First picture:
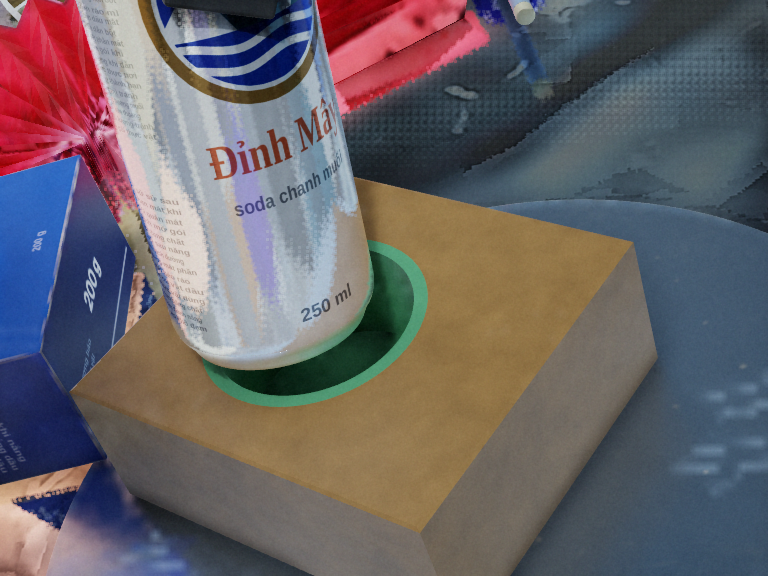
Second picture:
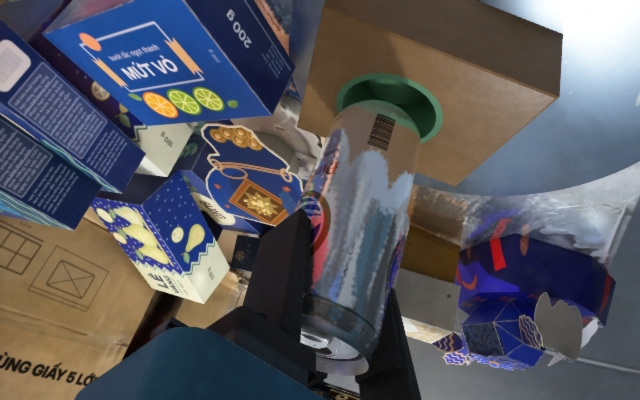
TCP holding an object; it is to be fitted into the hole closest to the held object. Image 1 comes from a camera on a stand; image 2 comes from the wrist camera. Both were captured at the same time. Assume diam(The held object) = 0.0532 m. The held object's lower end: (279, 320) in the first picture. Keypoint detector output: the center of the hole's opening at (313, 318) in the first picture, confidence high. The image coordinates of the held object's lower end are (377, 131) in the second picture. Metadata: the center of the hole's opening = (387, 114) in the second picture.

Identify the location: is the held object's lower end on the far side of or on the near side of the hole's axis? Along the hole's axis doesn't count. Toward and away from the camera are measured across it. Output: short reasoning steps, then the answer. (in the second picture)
The second picture: leading end at (377, 131), hole at (387, 114)
The first picture: leading end at (279, 320), hole at (313, 318)
Let g be the gap along the axis, d the offset away from the second picture's camera, and s the offset to the right in the second picture
s ≈ -2.9 mm
In the second picture it looks 11.4 mm out along the axis: 0.77 g + 0.63 d = 11.4
In the first picture it looks 2.8 mm out along the axis: 0.77 g - 0.46 d - 0.45 s = 2.8
Solving: g = 7.4 mm, d = 9.1 mm
Answer: Far side

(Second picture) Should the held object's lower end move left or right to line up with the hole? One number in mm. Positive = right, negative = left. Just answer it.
+2.9

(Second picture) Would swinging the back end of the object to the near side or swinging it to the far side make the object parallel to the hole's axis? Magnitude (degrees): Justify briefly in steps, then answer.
If it were straight, the object would be seen about 53° from end-on
It's seen about 41° from end-on
Its back end leans 53 - 41 = 12° to the near side, so its leading end points to the far side
Answer: Far side, 12°
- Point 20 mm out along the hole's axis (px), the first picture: (290, 263)
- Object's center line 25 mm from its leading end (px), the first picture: (258, 237)
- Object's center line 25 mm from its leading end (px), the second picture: (368, 160)
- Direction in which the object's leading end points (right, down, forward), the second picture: [0.29, -0.74, 0.60]
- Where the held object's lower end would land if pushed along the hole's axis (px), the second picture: (380, 122)
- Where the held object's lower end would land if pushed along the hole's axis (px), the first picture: (287, 340)
